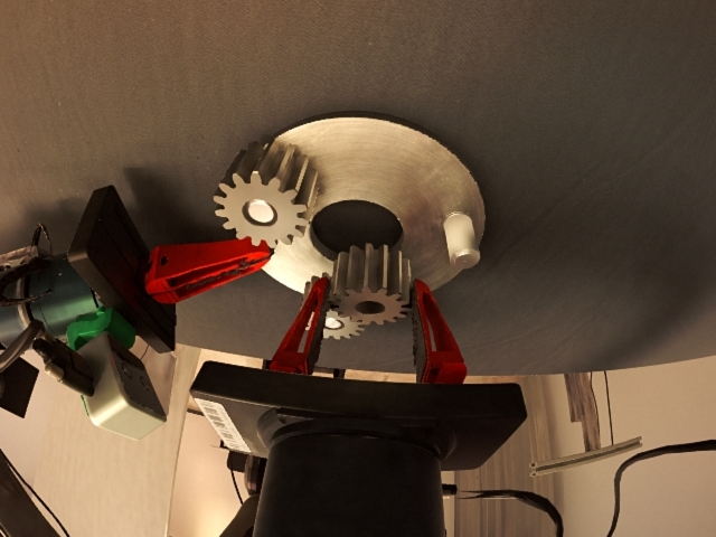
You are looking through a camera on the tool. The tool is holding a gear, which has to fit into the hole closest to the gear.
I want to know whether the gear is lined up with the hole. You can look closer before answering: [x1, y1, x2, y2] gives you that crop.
[260, 130, 450, 320]
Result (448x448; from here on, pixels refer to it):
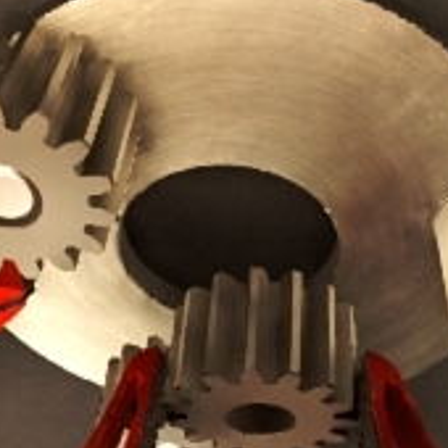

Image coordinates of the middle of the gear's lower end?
[265, 323]

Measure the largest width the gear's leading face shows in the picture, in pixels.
180

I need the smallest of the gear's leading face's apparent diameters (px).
103

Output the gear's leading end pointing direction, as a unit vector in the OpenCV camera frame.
[0.07, -0.82, 0.56]

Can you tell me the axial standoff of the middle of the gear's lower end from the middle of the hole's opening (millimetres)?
9

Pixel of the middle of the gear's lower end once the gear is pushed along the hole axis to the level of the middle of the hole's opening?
[266, 295]

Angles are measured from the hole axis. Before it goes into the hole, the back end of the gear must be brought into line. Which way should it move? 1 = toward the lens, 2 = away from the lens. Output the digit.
1

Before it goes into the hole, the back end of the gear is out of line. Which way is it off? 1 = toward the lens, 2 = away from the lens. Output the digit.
2

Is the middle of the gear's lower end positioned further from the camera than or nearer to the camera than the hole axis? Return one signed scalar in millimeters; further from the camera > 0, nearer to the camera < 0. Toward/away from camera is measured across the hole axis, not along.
14

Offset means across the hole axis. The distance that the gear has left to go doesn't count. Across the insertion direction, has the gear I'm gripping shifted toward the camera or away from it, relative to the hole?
It has shifted away from the camera.

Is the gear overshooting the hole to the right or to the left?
right
